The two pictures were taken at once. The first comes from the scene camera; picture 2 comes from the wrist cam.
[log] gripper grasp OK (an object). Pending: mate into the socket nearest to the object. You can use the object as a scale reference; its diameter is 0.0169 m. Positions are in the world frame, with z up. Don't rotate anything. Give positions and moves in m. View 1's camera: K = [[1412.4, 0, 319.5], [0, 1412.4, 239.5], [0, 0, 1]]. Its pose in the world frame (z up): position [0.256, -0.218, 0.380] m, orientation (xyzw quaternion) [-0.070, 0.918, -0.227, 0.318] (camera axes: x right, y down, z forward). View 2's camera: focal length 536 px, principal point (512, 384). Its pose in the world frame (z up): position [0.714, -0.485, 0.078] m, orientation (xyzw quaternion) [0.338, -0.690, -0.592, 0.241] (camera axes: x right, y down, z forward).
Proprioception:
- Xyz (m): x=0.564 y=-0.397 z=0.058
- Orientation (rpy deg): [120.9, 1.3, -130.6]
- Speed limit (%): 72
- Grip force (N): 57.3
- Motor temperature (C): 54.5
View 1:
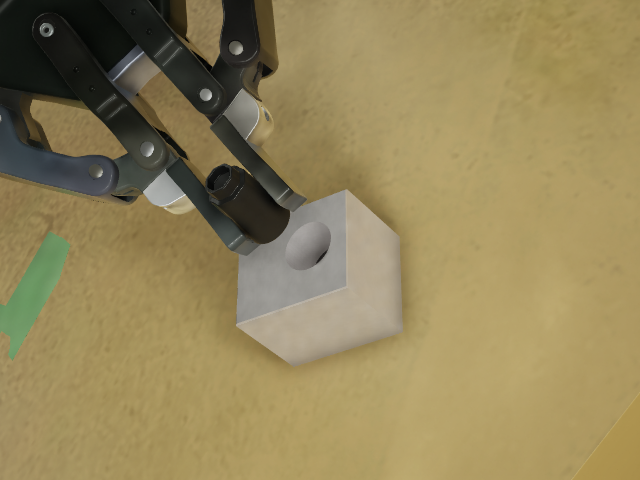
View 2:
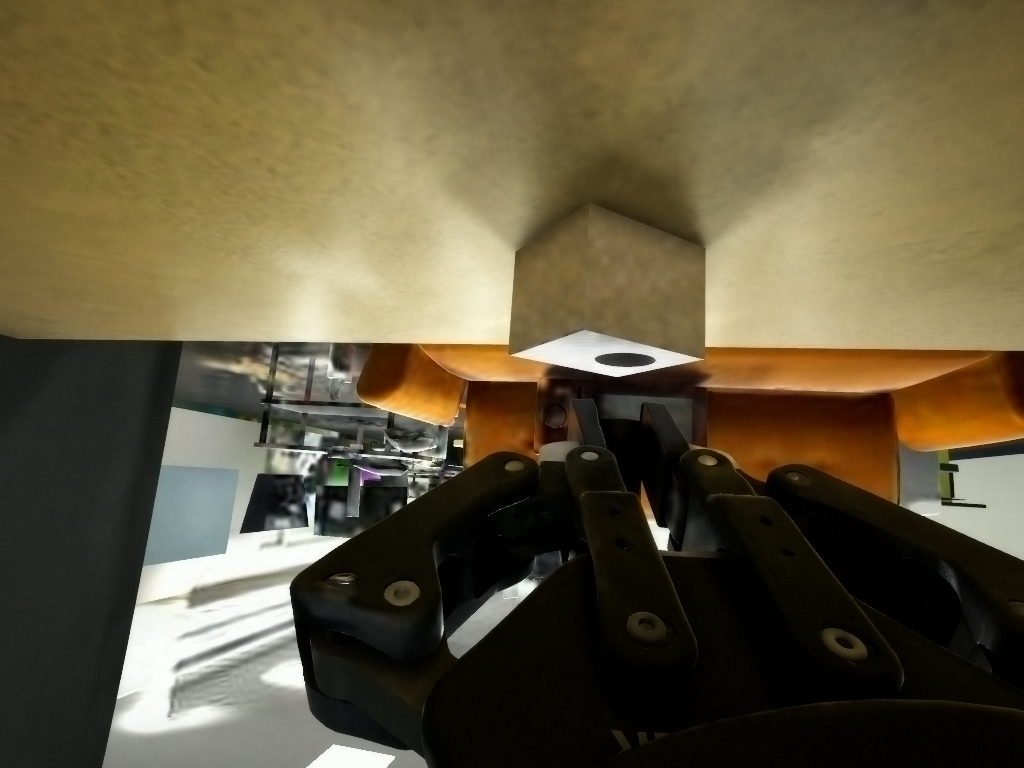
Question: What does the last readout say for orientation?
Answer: [120.9, 1.3, -130.6]
